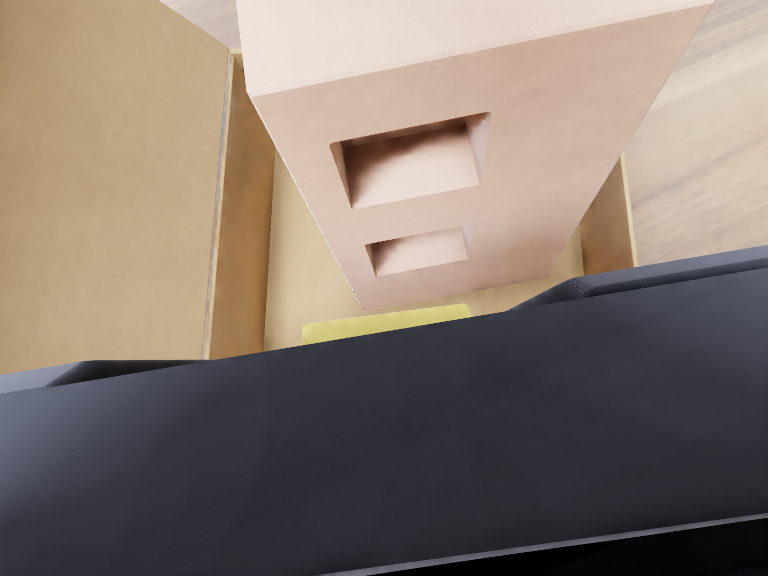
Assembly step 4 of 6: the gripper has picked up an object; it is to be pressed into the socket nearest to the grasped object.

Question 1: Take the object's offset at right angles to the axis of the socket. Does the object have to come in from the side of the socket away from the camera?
No
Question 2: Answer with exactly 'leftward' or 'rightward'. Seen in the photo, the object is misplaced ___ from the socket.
leftward
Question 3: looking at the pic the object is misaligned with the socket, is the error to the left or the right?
to the left
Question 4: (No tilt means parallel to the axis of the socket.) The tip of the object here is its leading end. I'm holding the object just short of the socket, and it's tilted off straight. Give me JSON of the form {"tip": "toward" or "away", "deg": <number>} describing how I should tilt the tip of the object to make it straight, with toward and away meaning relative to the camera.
{"tip": "toward", "deg": 5}
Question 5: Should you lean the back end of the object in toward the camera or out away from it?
away
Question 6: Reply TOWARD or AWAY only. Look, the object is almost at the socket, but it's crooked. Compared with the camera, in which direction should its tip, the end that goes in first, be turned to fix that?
TOWARD
